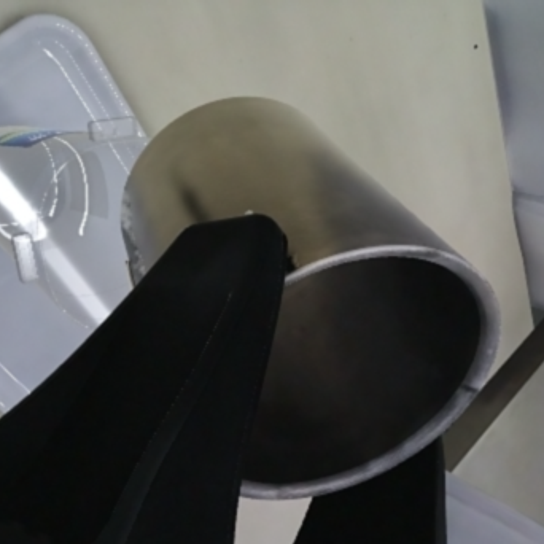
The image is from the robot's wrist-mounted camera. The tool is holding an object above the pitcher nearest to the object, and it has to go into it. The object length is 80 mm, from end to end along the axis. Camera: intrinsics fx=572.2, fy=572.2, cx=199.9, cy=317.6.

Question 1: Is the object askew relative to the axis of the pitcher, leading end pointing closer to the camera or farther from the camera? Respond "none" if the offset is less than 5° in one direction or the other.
farther
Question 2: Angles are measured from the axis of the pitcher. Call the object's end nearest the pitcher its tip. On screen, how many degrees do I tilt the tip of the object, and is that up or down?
22.4°, down
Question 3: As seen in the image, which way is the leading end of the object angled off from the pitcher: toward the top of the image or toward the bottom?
top
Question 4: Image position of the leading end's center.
(232, 210)
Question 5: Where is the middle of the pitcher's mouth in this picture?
(137, 239)
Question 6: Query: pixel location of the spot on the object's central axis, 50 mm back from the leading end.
(289, 307)
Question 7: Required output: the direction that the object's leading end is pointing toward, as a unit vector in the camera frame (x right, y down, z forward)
[-0.23, -0.61, 0.76]
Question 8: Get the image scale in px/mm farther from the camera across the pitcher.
2.2
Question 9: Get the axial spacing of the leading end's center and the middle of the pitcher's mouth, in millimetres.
55 mm
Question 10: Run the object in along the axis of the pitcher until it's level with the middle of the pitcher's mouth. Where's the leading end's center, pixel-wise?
(148, 185)
